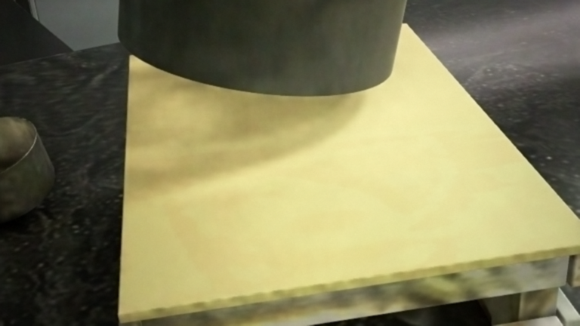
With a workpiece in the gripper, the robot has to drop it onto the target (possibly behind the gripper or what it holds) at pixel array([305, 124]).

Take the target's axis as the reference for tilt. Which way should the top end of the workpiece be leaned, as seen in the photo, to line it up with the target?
Left
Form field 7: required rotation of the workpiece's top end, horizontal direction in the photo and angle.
Left, 12°
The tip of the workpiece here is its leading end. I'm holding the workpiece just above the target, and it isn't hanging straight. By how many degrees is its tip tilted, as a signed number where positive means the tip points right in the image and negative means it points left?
-12°
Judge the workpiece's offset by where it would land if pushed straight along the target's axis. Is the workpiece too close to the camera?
No.
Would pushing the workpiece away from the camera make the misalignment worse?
Yes
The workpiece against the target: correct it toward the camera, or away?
toward the camera
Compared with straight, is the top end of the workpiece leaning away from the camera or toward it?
Away
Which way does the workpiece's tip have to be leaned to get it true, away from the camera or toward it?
Away
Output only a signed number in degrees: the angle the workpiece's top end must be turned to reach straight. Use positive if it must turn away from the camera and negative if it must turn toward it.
-4
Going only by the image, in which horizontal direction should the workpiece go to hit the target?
Rightward
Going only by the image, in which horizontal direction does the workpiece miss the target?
Leftward
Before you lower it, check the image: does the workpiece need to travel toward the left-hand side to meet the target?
No
